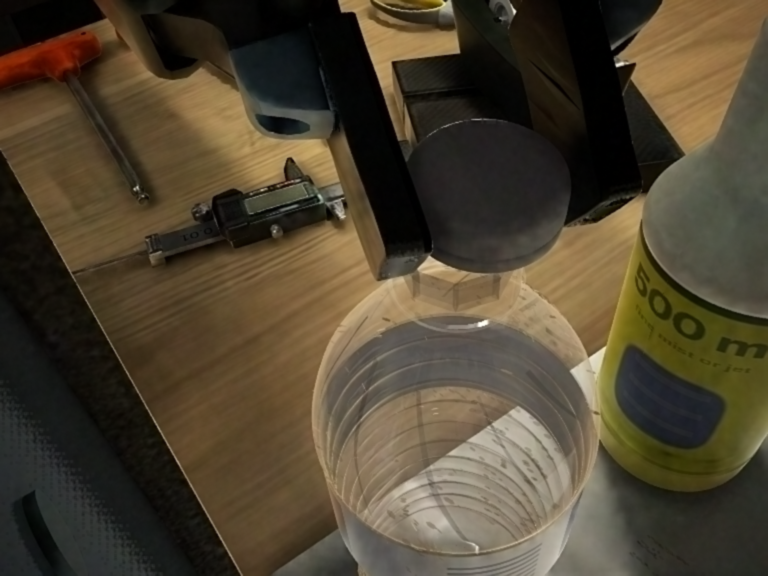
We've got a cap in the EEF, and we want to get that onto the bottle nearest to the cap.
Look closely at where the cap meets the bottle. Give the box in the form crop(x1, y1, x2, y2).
crop(290, 130, 570, 410)
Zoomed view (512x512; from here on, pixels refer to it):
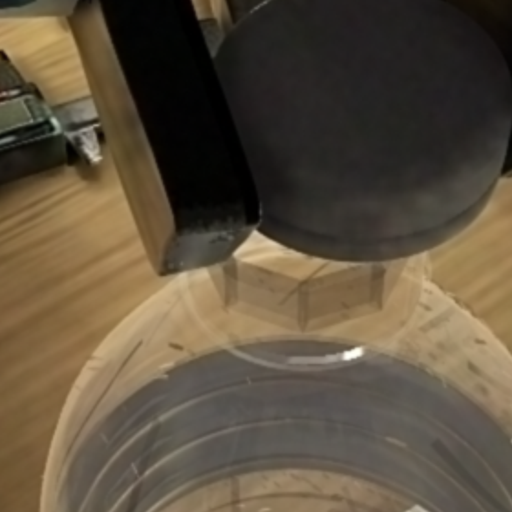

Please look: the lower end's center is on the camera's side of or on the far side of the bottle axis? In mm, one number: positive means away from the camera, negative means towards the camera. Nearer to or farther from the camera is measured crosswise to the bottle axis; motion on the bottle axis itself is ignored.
-2.0

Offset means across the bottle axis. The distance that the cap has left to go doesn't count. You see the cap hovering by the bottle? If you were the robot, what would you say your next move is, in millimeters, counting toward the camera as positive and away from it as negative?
-2.0 mm

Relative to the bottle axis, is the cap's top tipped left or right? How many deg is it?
right, 3°

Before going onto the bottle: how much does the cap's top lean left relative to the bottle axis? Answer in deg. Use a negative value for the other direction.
-3

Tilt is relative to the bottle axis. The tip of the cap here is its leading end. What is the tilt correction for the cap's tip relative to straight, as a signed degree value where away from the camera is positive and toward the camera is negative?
-6°

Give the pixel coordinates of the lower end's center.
(352, 149)

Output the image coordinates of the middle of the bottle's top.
(305, 210)

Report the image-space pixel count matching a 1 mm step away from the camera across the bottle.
7.3

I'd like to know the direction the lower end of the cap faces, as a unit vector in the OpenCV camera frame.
[0.03, 0.58, 0.81]

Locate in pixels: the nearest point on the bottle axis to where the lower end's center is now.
(306, 133)

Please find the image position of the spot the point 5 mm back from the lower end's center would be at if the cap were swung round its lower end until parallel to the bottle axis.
(354, 106)

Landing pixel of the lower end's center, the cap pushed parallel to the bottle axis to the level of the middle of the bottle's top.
(347, 226)
